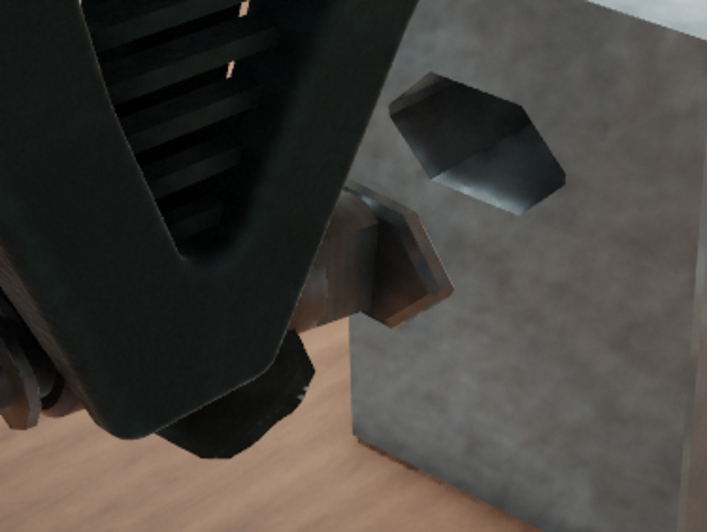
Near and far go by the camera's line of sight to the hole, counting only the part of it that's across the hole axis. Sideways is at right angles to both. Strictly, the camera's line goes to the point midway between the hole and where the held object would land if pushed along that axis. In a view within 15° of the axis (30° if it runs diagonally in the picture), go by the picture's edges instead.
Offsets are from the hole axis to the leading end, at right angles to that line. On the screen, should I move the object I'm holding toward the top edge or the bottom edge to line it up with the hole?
top
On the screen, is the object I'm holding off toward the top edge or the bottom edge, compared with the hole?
bottom
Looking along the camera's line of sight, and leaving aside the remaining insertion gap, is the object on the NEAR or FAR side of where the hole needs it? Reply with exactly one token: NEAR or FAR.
NEAR
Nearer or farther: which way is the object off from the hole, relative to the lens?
Nearer
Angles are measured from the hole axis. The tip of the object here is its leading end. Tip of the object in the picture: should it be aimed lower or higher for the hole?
higher
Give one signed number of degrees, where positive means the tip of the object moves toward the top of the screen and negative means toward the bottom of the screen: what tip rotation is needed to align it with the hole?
9.6
